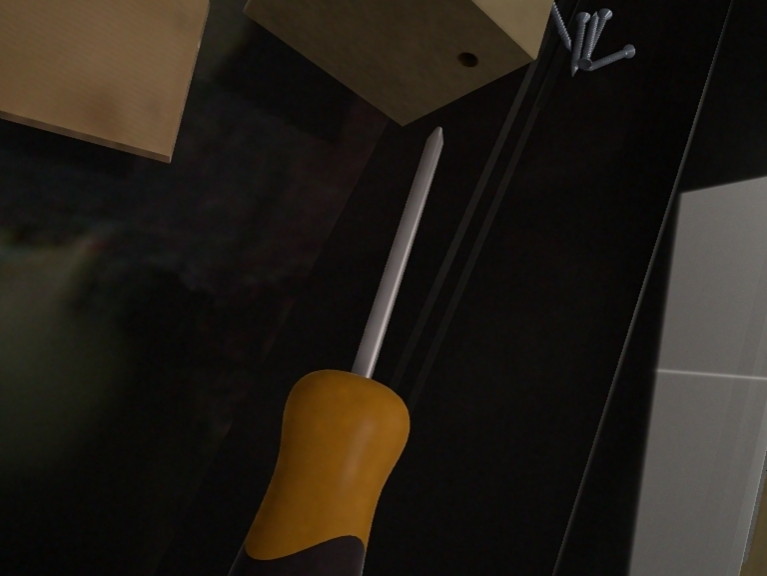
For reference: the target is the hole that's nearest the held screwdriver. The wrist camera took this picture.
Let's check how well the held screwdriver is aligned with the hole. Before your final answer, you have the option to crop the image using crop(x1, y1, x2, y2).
crop(330, 0, 600, 270)
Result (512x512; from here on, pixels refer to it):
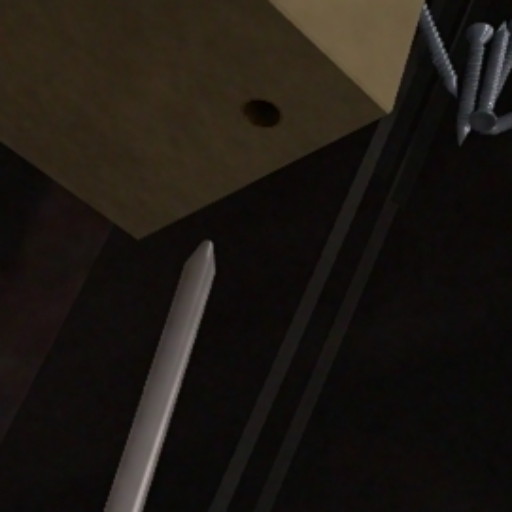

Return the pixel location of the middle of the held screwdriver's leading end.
(207, 244)

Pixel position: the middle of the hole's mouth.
(261, 113)

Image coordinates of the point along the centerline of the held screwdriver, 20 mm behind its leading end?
(178, 336)

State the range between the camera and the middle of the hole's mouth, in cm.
18.3 cm

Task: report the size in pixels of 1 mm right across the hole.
6.1

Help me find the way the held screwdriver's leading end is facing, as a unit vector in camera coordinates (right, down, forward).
[0.28, -0.84, 0.46]

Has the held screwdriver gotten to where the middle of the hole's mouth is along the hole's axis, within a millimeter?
No

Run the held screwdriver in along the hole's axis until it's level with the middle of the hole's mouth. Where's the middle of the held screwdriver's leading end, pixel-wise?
(247, 126)

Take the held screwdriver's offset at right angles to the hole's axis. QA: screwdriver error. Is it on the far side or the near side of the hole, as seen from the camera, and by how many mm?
Far side, 4.1 mm

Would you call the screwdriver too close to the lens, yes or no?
No

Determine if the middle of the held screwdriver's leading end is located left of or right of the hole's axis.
Left

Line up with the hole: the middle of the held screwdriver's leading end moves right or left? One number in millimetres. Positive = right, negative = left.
1.6

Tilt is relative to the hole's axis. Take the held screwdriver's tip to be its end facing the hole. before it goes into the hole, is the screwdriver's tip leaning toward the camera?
no

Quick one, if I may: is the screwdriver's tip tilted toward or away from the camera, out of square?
Away
